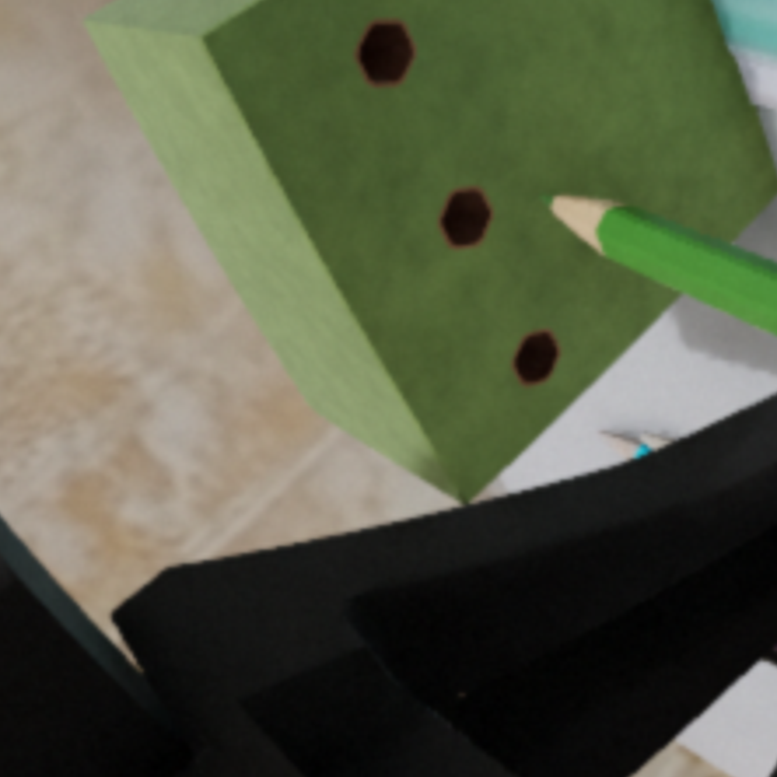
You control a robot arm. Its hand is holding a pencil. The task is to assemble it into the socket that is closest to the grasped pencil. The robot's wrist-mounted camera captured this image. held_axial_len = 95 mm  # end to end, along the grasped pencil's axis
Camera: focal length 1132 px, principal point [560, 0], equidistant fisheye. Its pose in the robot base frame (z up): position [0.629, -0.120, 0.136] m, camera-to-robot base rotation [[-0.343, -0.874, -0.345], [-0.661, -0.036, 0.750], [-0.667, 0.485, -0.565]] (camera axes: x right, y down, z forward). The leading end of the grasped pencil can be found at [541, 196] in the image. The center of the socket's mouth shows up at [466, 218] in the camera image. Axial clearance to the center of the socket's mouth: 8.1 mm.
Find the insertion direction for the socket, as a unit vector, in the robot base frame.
[-0.01, 1.00, 0.00]

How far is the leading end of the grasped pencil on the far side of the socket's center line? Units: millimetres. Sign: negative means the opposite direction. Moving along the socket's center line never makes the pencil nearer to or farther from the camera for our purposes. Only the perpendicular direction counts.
6

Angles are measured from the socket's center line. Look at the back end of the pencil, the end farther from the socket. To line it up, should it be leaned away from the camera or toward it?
Away

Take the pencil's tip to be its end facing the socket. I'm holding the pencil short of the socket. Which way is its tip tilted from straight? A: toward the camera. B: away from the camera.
B

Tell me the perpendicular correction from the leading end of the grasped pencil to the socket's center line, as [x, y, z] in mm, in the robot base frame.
[0.5, 0.0, 8.8]

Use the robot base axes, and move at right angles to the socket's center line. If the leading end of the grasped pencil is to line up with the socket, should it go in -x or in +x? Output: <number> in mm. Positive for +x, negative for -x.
1

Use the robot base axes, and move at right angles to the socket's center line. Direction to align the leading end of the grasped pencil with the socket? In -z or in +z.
+z

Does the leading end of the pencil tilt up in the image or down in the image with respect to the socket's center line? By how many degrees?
Up, 6 degrees

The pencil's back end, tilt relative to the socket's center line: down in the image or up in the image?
Down

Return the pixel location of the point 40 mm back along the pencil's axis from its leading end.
[713, 271]

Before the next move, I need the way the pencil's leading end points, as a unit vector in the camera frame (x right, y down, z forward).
[-0.54, -0.09, 0.84]

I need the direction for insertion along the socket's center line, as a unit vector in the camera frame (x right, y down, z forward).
[-0.66, -0.03, 0.75]

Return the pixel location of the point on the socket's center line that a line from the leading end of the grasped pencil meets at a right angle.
[499, 227]

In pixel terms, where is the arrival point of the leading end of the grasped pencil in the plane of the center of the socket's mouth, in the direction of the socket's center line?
[507, 188]

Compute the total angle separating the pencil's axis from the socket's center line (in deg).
9 degrees
